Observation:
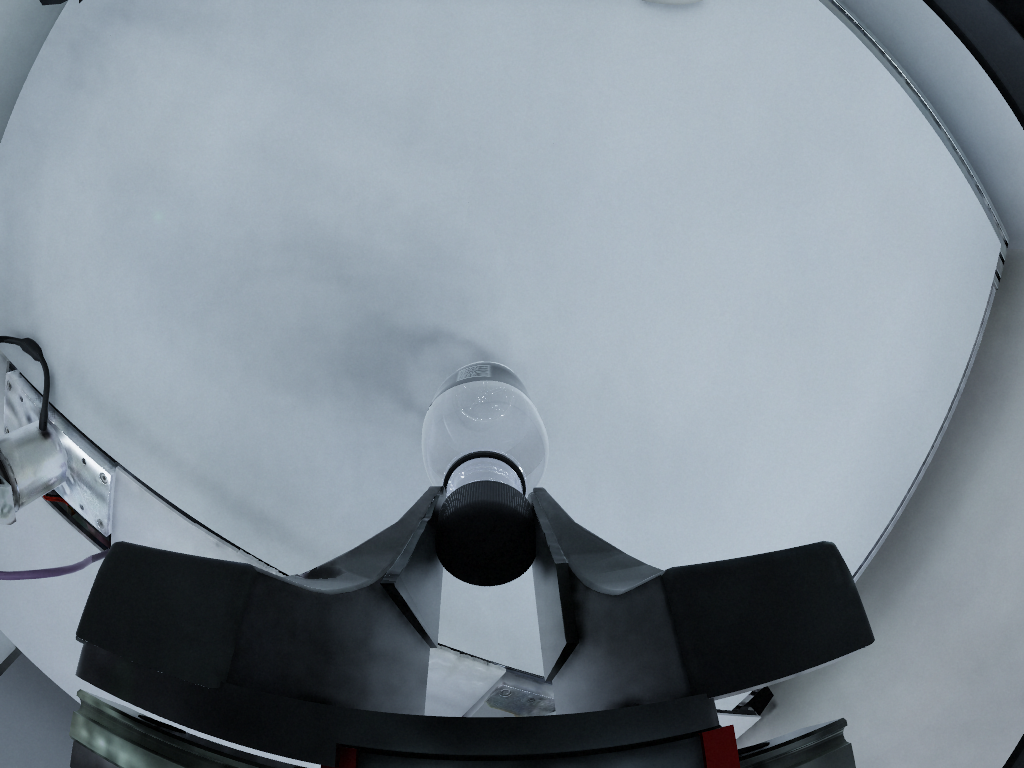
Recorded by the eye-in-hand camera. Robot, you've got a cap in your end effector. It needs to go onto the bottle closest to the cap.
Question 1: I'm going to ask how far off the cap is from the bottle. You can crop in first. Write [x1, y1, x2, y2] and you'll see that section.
[380, 430, 560, 610]
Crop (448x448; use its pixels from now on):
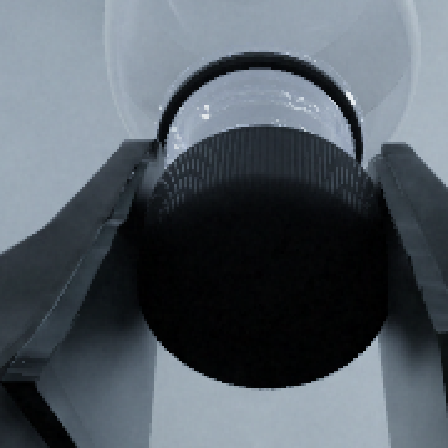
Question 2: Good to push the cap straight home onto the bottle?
Not yet. Shift the cap 3.2 mm away from the viewer. Then slide it straight on.
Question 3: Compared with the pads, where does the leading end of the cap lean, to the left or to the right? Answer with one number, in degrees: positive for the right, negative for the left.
0
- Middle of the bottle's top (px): (260, 198)
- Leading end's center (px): (265, 232)
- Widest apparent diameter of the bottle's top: 181 px
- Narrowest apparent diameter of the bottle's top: 155 px
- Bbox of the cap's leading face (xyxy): [145, 124, 386, 328]
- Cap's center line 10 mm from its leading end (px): (265, 275)
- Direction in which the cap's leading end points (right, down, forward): [-0.04, -0.23, 0.97]
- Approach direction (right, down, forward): [-0.06, -0.23, 0.97]
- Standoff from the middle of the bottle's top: 14.4 mm
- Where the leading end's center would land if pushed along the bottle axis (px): (264, 177)
